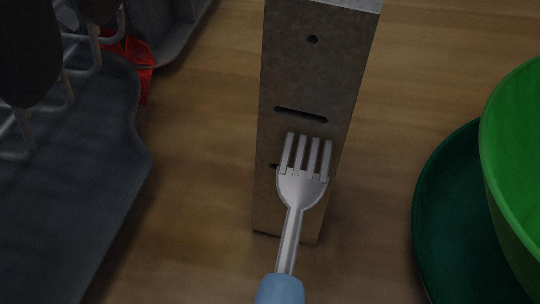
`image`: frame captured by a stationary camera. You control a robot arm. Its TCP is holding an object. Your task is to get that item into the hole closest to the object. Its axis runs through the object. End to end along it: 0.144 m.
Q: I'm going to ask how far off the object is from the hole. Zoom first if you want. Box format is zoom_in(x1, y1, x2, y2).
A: zoom_in(170, 14, 460, 304)
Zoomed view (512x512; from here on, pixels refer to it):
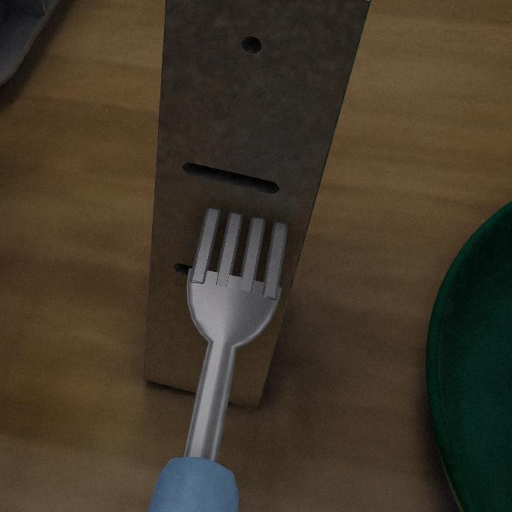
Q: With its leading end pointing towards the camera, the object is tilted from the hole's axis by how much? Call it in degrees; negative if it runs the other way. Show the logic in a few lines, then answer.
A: Leading end at (247, 216)
50 mm back along its center line: (206, 431)
If it were straight, that would be at (188, 421)
The difference has a component of 5.1 px further from the camera
At about 2.74 px/mm, that's 5.1 / 2.74 = 1.9 mm
Its back end leans asin(1.9 / 50) = 2° that way, so its leading end points nearer to the camera
Answer: 2
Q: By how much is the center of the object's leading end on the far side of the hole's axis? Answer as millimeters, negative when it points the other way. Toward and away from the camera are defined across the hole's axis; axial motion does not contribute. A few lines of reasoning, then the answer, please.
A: Leading end at (247, 216), hole at (230, 178)
Gap along the axis ≈ 1.4 mm
Pushed straight in, it lands at (248, 211)
Its miss has a component of 27.1 px further from the camera
Scale that way ≈ 3.32 px/mm
Offset = 27.1 / 3.32 = 8.2 mm
Answer: 8.2
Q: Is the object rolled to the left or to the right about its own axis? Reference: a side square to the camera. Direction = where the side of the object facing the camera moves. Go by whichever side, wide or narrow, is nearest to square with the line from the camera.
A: right
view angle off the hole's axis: 45 degrees
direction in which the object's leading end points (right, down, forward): [0.19, -0.77, 0.60]
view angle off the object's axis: 50 degrees
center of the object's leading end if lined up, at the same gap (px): (228, 182)
